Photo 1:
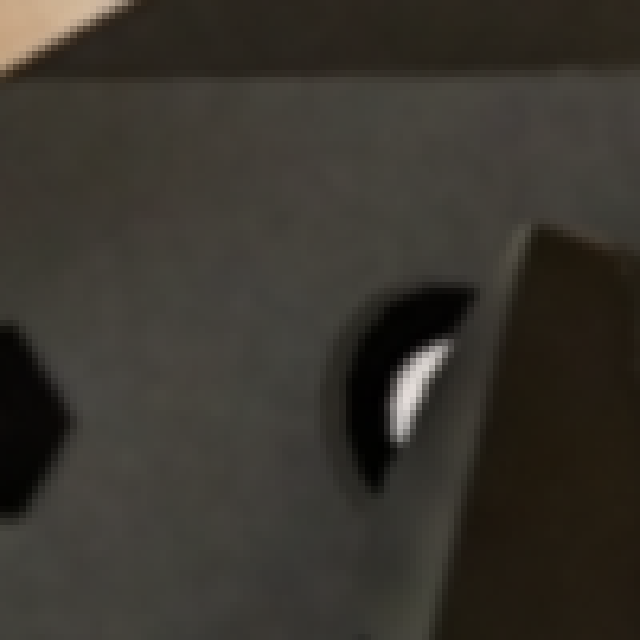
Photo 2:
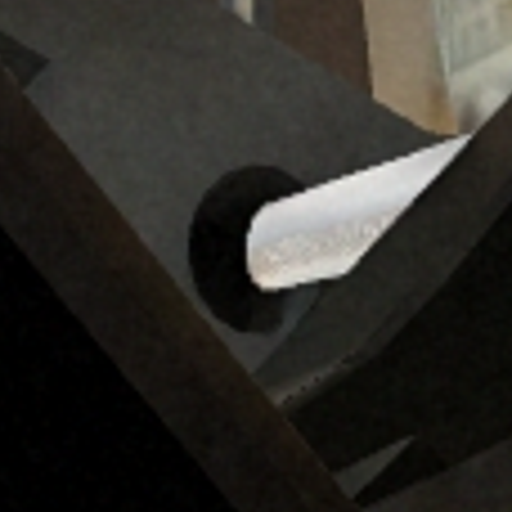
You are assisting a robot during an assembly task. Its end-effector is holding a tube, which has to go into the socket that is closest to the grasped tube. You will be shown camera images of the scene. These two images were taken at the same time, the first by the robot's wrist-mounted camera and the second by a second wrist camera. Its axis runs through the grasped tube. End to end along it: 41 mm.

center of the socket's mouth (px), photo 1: (436, 415)
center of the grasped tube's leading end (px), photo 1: (443, 418)
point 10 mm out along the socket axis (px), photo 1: (422, 418)
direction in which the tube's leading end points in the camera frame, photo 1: [-0.30, 0.00, 0.95]
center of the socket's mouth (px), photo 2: (259, 247)
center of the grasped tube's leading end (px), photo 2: (272, 245)
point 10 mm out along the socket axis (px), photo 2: (323, 204)
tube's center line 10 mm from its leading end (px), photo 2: (369, 218)
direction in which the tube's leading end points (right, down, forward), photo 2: [-0.72, 0.28, 0.64]
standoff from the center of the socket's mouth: 1.4 mm
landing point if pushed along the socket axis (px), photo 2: (263, 251)
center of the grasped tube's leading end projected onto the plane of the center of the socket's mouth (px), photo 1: (445, 418)

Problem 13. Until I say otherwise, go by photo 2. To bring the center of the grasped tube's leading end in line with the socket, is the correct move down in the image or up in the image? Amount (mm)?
0.2 mm up

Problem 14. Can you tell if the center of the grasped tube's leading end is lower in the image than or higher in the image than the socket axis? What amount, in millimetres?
0.2 mm lower
